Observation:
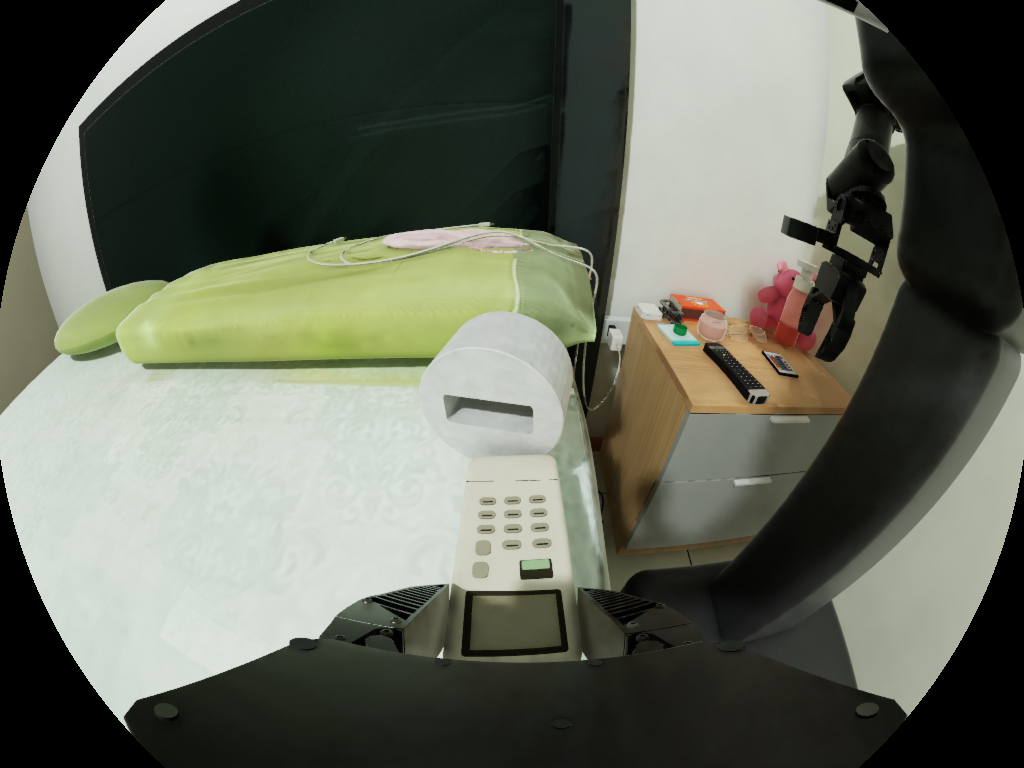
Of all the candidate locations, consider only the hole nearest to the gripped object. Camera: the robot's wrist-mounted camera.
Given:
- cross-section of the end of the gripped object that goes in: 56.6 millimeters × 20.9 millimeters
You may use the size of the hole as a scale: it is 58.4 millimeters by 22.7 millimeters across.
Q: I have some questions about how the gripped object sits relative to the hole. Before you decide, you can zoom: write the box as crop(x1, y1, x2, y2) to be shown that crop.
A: crop(270, 308, 730, 768)
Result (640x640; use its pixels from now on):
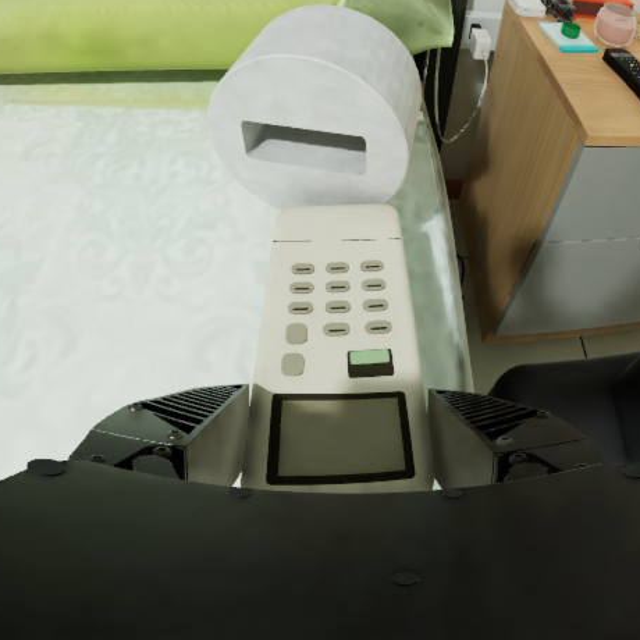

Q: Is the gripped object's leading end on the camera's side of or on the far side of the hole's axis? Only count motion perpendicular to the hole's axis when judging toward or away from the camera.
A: far side

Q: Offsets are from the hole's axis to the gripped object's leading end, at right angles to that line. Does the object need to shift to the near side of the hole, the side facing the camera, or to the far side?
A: near

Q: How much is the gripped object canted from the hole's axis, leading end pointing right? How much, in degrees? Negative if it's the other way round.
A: -11.4

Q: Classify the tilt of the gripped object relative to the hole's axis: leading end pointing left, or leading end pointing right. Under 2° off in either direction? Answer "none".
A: left

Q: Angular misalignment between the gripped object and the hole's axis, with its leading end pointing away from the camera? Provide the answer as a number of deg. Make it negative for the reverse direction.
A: 12.4
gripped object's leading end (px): [337, 219]
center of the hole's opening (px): [302, 148]
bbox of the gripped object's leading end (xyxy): [284, 200, 389, 235]
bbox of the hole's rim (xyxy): [239, 119, 366, 176]
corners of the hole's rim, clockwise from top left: [239, 119], [366, 137], [366, 176], [246, 157]
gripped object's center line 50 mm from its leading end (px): [338, 297]
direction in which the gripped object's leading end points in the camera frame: [0.00, -0.45, 0.89]
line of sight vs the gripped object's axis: 39.9°
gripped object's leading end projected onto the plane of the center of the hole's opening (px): [341, 208]
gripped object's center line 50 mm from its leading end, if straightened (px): [307, 304]
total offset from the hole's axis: 39.0 mm
